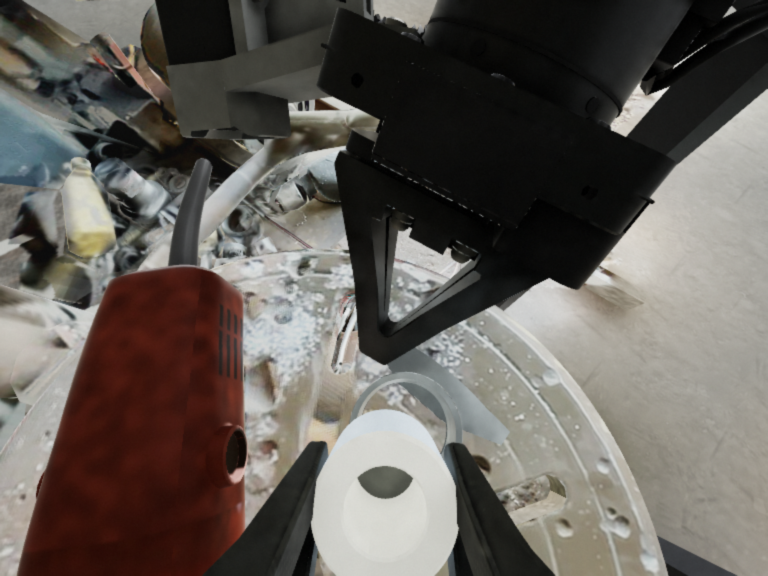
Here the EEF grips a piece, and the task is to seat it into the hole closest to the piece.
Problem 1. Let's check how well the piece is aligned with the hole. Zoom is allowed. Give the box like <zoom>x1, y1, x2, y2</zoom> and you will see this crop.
<zoom>260, 250, 580, 570</zoom>
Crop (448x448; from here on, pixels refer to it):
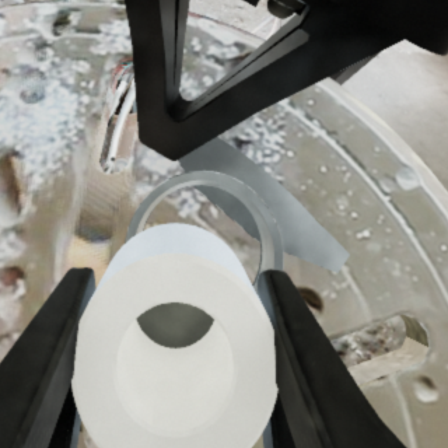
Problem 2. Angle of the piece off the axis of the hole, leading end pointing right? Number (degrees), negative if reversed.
-1
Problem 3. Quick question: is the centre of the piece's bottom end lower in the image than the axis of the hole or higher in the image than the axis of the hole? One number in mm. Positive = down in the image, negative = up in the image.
10
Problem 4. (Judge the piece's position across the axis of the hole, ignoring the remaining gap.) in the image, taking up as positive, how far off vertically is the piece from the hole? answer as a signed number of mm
-10 mm
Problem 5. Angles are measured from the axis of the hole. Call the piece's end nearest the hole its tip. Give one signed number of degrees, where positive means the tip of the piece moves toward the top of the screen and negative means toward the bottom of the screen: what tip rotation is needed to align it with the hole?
-9
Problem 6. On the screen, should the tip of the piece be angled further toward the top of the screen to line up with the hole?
No
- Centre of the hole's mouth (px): (203, 252)
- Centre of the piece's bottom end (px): (175, 300)
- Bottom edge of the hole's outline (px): (205, 333)
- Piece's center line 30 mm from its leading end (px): (175, 361)
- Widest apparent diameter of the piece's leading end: 161 px
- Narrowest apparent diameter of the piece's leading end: 149 px
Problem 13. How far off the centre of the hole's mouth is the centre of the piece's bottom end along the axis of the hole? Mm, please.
Hard to tell from nearly end-on: roughly 0 to 10 mm. A side view would settle it.
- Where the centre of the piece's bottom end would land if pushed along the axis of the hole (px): (175, 296)
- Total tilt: 9 degrees
